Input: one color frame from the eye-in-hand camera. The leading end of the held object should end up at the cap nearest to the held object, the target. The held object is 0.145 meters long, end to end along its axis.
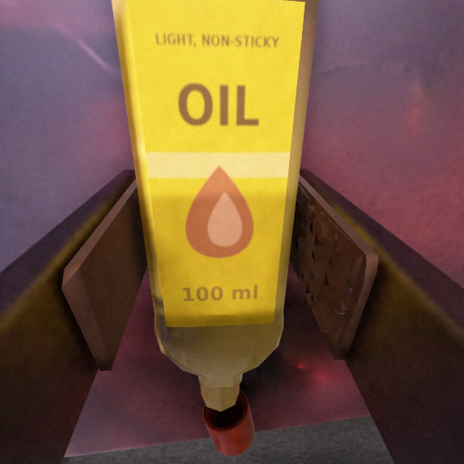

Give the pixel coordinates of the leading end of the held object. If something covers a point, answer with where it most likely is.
(220, 392)

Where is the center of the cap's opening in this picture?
(225, 406)

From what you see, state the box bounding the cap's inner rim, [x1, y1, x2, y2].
[206, 388, 244, 428]

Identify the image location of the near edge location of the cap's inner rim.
(231, 426)

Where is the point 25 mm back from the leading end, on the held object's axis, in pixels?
(219, 348)

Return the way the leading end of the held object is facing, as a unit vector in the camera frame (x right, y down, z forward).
[-0.01, 0.91, 0.42]

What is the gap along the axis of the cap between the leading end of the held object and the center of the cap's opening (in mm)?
12.1 mm

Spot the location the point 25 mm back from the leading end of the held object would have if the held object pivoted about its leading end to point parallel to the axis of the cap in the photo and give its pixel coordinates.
(206, 349)

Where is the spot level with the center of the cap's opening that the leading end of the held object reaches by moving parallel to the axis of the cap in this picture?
(226, 410)

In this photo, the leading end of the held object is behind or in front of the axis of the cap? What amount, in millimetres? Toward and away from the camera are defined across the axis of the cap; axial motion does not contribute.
In front, 1.6 mm

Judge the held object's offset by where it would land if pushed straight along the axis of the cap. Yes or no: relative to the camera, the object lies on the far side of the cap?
No

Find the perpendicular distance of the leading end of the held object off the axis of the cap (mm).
1.6 mm
